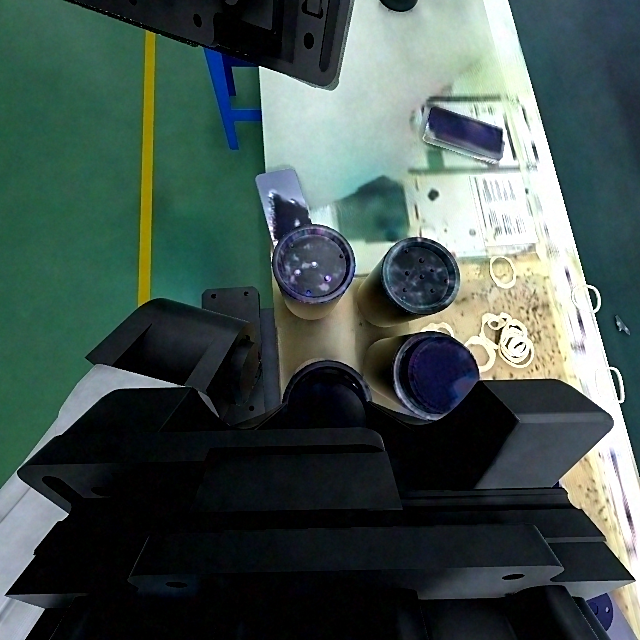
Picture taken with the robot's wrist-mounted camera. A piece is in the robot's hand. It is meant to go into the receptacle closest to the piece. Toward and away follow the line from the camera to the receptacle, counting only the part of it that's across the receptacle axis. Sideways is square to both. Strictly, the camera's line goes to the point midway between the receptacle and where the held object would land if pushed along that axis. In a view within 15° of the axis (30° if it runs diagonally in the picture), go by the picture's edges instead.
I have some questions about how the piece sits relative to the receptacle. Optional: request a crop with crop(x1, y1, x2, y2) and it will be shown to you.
crop(240, 350, 400, 510)
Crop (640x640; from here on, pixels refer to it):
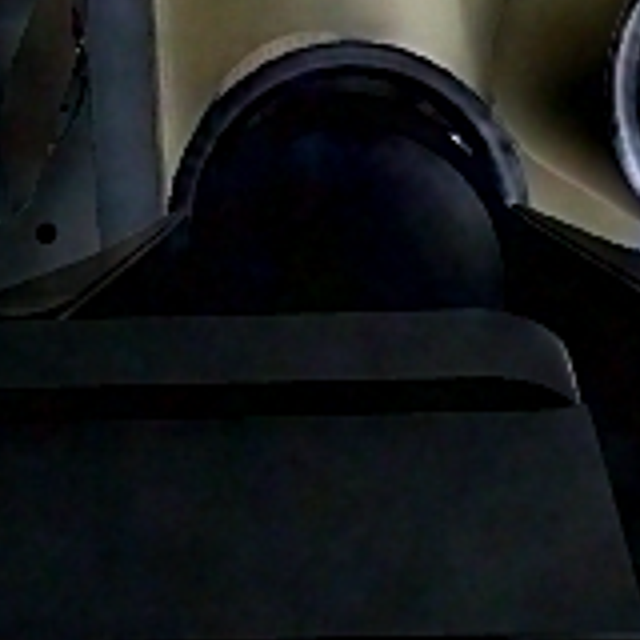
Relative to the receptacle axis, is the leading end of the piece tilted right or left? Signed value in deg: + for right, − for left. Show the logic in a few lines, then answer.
Leading end at (349,251)
10 mm back along its center line: (351,268)
If it were straight, that would be at (355,266)
The difference has a component of 4.4 px left
At about 5.71 px/mm, that's 4.4 / 5.71 = 0.8 mm
Its tail end leans asin(0.8 / 10) = 5° that way, so its leading end points right
Final answer: 5
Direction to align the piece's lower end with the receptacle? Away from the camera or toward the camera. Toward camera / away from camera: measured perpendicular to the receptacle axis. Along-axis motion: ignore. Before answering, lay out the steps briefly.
Leading end at (349,251), receptacle at (352,229)
Gap along the axis ≈ 4.7 mm
Pushed straight in, it lands at (347,244)
Its miss has a component of 11.5 px away from the camera
Scale that way ≈ 5.35 px/mm
Offset = 11.5 / 5.35 = 2.1 mm
Final answer: toward
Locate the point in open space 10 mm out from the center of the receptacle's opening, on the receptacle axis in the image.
(357,243)
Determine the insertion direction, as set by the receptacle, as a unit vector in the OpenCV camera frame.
[-0.07, 0.15, 0.99]
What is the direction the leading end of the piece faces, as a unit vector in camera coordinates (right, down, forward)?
[0.00, 0.12, 0.99]
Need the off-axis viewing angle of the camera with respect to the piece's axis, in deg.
17
